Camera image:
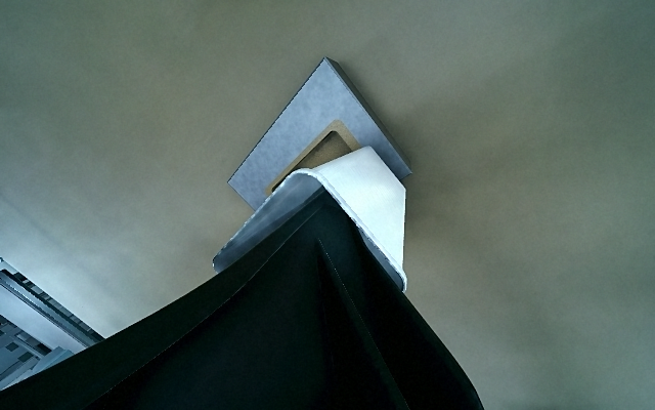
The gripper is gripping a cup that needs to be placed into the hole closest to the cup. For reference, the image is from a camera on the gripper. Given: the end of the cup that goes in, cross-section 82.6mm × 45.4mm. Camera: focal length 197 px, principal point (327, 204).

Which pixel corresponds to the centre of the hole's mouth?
(316, 185)

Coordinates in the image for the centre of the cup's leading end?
(347, 198)

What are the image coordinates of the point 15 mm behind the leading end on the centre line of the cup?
(342, 205)

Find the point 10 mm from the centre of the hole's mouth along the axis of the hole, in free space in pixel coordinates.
(312, 190)

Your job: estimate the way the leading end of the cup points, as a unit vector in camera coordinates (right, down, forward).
[0.39, -0.39, 0.84]

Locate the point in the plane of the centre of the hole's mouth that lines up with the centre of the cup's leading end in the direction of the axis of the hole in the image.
(348, 196)

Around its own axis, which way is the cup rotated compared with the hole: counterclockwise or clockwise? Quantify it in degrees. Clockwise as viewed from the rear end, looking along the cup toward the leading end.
Counterclockwise, 3 degrees

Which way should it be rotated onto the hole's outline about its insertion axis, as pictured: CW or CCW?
CW

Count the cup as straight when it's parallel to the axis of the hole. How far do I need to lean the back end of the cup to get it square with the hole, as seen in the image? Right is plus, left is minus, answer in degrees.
5°

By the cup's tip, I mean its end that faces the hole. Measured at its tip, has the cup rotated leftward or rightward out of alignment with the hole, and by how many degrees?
Rightward, 5°

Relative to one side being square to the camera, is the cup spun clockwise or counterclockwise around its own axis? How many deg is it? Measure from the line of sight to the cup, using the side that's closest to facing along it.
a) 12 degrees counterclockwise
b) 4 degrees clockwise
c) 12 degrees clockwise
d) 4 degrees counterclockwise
c

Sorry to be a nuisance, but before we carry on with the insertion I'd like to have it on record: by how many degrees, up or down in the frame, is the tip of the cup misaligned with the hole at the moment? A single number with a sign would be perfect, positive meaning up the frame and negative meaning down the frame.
-4°

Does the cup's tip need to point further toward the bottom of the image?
No

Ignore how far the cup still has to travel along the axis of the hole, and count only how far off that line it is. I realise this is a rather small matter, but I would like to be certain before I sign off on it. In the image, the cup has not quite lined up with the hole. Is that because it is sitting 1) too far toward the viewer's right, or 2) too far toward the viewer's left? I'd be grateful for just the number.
1

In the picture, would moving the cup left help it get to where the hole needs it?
Yes

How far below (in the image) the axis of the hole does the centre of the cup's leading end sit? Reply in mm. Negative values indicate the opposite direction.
7

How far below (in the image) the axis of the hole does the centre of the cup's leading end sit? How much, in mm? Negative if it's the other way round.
7

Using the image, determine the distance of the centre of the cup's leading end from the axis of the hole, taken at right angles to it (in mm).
29 mm
